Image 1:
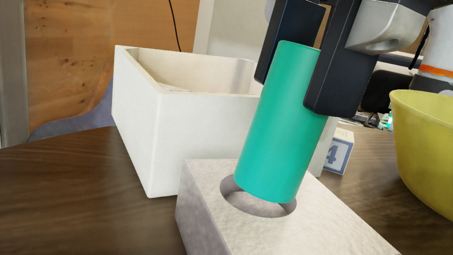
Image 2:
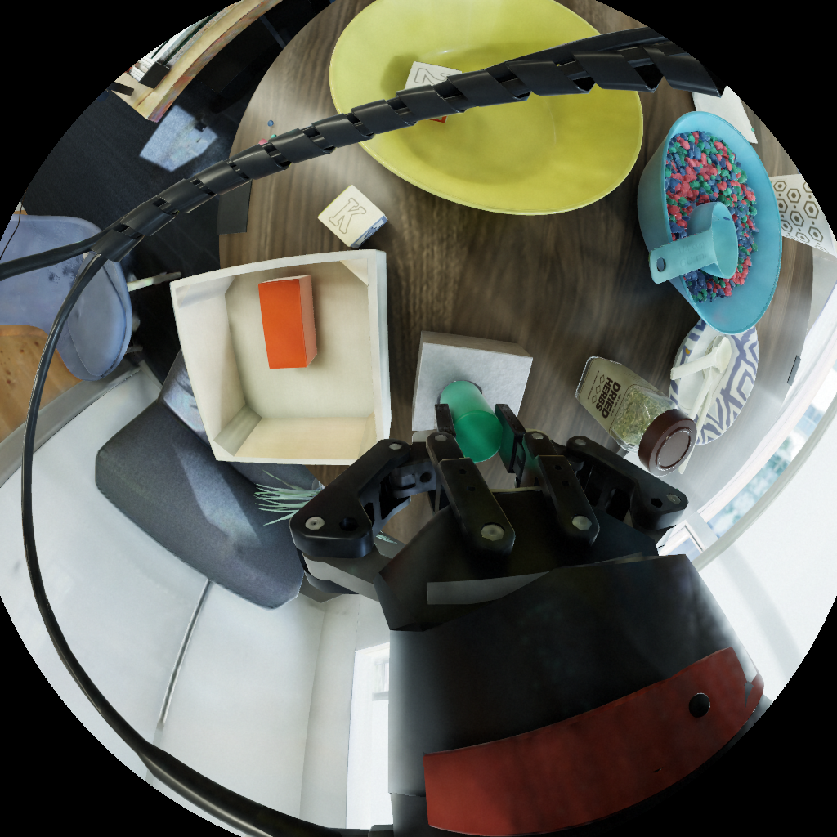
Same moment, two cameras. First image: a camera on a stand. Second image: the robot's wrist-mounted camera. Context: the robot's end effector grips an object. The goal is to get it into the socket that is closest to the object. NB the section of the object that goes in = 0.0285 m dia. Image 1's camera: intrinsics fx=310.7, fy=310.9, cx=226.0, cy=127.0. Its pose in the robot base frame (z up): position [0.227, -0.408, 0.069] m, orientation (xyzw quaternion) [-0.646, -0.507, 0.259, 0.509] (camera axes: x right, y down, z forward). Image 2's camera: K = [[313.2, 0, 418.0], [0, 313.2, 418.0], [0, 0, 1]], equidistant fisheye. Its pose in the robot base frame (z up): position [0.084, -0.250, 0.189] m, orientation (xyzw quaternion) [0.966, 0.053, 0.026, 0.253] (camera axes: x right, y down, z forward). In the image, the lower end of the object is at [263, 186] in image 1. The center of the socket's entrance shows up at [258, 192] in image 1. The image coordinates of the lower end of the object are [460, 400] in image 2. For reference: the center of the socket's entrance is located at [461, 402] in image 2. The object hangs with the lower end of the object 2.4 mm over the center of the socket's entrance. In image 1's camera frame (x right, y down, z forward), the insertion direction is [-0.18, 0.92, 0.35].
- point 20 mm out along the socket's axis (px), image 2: [465, 417]
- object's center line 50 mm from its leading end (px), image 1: [304, 75]
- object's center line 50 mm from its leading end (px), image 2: [472, 429]
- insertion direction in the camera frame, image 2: [-0.02, -0.49, 0.87]
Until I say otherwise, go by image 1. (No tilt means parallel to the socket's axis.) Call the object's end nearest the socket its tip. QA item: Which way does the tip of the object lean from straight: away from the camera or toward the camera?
The tip leans 6.9° toward the camera.
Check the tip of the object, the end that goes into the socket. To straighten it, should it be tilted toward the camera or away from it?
Away from it
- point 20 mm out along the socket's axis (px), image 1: [268, 151]
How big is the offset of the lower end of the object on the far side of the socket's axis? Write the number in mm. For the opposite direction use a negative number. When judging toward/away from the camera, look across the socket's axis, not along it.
+2.4
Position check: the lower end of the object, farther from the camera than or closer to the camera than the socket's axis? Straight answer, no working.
farther
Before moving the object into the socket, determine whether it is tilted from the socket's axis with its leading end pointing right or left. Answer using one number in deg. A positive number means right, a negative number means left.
-5.1
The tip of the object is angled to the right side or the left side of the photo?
It is angled to the left side.
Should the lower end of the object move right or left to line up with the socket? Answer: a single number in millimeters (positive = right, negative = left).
-1.6
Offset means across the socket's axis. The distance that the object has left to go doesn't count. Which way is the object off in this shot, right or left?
It's off to the right.
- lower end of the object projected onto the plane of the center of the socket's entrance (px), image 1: [262, 190]
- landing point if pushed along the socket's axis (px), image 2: [460, 399]
